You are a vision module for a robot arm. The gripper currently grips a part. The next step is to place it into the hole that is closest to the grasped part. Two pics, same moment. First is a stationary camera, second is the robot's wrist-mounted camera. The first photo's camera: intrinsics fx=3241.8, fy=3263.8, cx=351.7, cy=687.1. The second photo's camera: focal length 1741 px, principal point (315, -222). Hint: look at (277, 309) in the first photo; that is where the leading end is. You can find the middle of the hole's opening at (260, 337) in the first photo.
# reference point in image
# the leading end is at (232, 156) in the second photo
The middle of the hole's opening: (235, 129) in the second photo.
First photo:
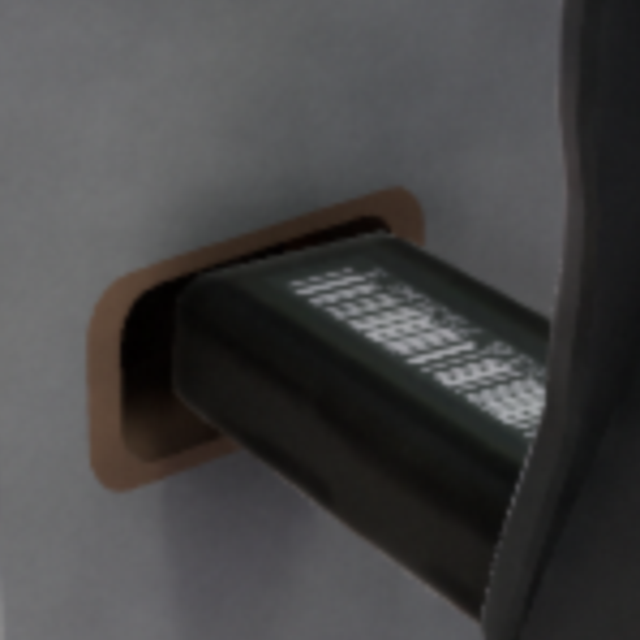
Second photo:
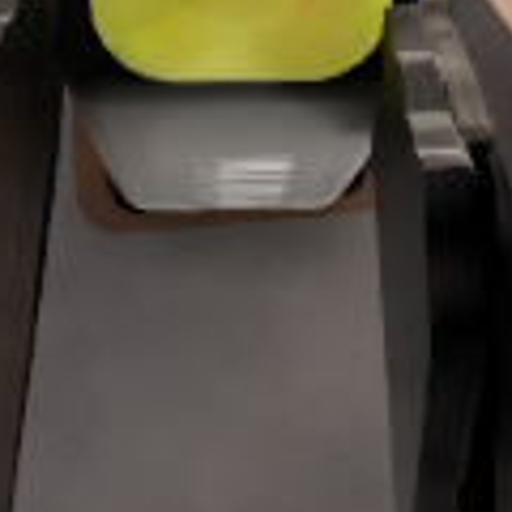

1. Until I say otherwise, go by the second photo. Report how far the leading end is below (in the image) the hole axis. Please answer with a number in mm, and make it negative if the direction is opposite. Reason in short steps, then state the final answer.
Leading end at (232, 156), hole at (235, 129)
Gap along the axis ≈ 1.6 mm
Pushed straight in, it lands at (233, 159)
Its miss has a component of 29.6 px down in the image
Scale that way ≈ 8.8 px/mm
Offset = 29.6 / 8.8 = 3.4 mm
Answer: 3.4

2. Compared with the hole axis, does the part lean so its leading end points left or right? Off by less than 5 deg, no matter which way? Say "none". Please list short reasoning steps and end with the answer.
Leading end at (232, 156)
50 mm back along its center line: (237, 62)
If it were straight, that would be at (224, 65)
The difference has a component of 13.9 px right
At about 11.55 px/mm, that's 13.9 / 11.55 = 1.2 mm
Its back end leans asin(1.2 / 50) = 1° that way, so its leading end points left
Answer: none

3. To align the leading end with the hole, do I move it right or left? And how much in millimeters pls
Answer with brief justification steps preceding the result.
Leading end at (232, 156), hole at (235, 129)
Gap along the axis ≈ 1.6 mm
Pushed straight in, it lands at (233, 159)
Its miss has a component of 2.2 px left
Scale that way ≈ 8.73 px/mm
Offset = 2.2 / 8.73 = 0.3 mm
Answer: right, 0.3 mm

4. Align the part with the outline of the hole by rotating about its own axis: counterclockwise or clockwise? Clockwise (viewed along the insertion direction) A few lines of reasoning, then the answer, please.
Across its leading end, its midline runs from (125, 158) to (339, 154)
Matched to the hole, that would run from (125, 165) to (339, 147)
So it's rolled about 4° clockwise
Answer: counterclockwise
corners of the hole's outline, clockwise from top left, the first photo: (119, 296), (395, 204), (389, 375), (122, 473)
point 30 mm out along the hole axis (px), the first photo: (482, 476)
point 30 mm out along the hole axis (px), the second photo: (231, 77)
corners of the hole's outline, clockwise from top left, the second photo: (100, 66), (359, 44), (374, 193), (107, 217)
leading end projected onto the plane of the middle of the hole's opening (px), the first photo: (266, 302)
